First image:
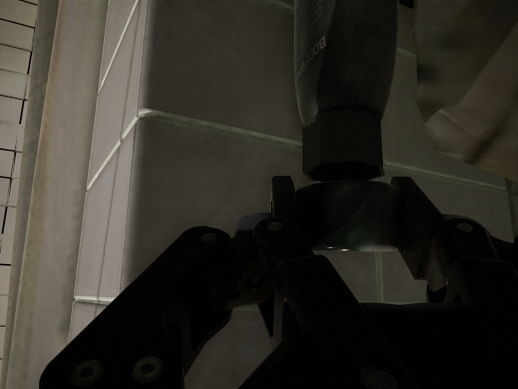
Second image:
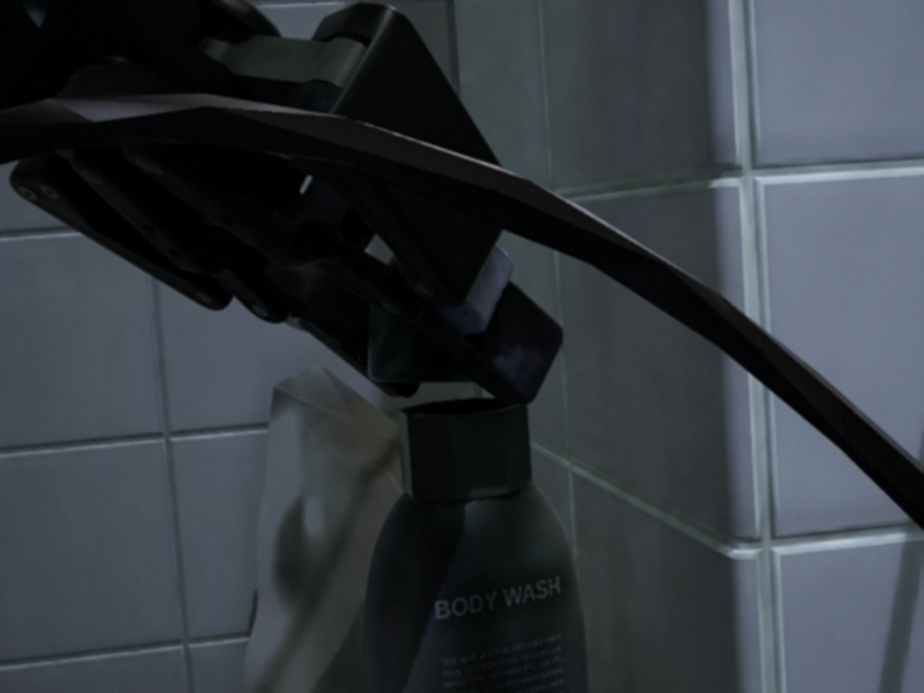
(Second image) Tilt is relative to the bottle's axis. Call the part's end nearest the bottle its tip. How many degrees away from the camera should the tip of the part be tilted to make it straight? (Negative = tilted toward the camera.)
5°
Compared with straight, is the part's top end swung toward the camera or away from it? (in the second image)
The top end is swung away from the camera.
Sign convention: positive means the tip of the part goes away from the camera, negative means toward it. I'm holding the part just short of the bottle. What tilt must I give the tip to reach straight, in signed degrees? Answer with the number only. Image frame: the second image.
5
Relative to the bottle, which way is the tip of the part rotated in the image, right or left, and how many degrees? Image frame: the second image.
Left, 5 degrees
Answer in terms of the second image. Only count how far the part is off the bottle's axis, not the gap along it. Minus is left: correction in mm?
3 mm
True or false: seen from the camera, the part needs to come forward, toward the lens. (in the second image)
False
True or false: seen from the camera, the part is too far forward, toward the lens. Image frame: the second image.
True
